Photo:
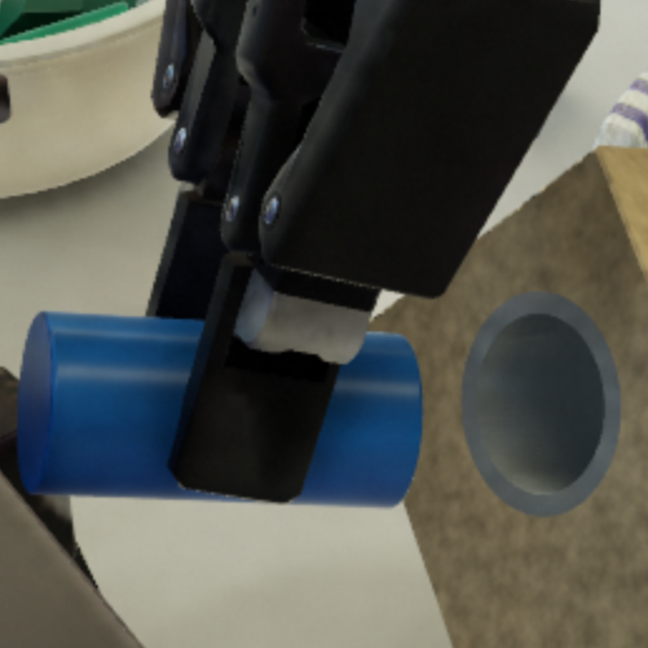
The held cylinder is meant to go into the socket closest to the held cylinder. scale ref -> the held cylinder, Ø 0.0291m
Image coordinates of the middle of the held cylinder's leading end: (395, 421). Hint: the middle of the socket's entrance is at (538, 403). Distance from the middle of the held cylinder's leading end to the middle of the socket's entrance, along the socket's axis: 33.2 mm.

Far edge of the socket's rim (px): (475, 406)
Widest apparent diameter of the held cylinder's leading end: 176 px
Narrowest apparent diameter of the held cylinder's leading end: 56 px
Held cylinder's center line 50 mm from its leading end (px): (96, 406)
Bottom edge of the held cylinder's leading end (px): (391, 509)
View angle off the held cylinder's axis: 71°
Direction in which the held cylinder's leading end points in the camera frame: [0.94, 0.07, 0.35]
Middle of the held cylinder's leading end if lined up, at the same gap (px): (398, 409)
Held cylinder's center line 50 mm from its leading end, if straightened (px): (152, 432)
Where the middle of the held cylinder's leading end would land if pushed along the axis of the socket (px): (536, 414)
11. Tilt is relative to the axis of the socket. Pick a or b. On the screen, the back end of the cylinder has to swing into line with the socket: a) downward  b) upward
a
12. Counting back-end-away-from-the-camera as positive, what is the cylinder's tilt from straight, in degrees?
24 degrees
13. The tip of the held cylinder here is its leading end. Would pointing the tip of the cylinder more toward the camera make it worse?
Yes
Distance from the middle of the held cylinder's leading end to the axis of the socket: 2 mm
